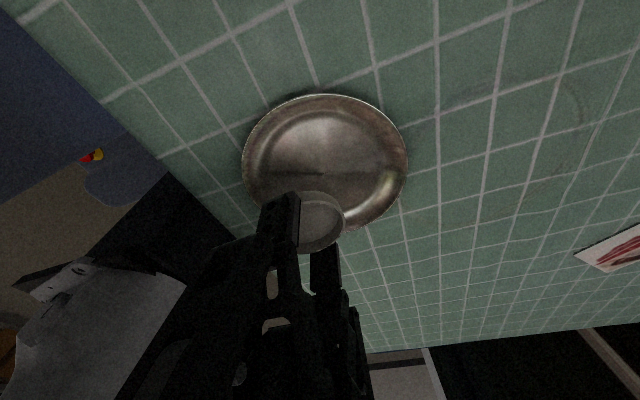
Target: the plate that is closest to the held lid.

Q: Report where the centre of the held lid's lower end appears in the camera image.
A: [306, 219]
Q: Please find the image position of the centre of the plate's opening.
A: [323, 182]
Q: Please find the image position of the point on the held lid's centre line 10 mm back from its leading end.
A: [309, 228]
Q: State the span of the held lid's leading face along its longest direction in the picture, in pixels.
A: 72 px
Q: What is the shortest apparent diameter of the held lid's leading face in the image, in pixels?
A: 51 px
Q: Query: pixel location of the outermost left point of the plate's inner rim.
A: [244, 181]
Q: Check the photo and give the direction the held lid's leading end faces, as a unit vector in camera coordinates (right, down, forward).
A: [-0.23, -0.62, 0.75]
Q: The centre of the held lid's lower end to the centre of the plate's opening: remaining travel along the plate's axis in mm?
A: 38.2 mm
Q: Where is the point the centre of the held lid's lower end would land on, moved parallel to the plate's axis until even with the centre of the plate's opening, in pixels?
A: [308, 188]
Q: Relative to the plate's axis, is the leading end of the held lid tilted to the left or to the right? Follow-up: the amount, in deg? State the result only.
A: Left, 13 degrees
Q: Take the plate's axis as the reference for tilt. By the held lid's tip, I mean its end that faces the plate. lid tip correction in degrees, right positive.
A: 13
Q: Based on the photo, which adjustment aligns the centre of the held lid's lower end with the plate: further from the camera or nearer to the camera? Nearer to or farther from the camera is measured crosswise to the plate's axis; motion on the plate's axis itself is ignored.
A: Nearer
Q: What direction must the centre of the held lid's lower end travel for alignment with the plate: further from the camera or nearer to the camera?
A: Nearer
